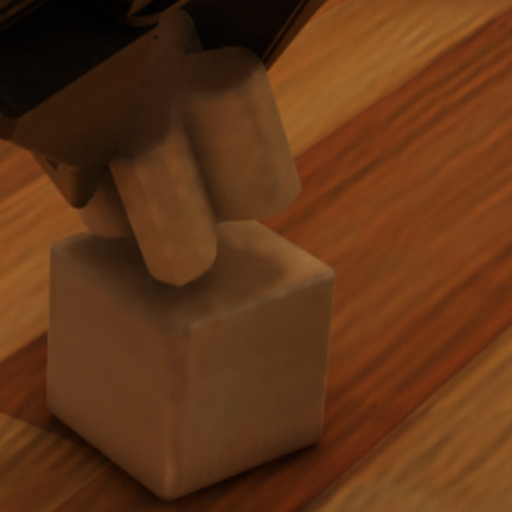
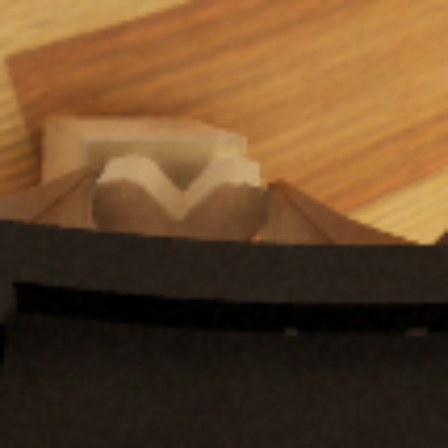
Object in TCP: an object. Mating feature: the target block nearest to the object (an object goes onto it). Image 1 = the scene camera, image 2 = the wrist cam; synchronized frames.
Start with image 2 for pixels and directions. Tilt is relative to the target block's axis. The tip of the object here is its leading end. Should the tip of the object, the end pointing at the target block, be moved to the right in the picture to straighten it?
No
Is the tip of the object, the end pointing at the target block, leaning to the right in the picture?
Yes
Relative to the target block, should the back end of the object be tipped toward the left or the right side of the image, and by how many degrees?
Toward the right side, 22 degrees
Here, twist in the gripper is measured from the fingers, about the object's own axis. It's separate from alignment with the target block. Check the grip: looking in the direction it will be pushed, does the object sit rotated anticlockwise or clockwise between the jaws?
It sits rotated anticlockwise between the jaws.
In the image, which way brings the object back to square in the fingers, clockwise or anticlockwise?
clockwise
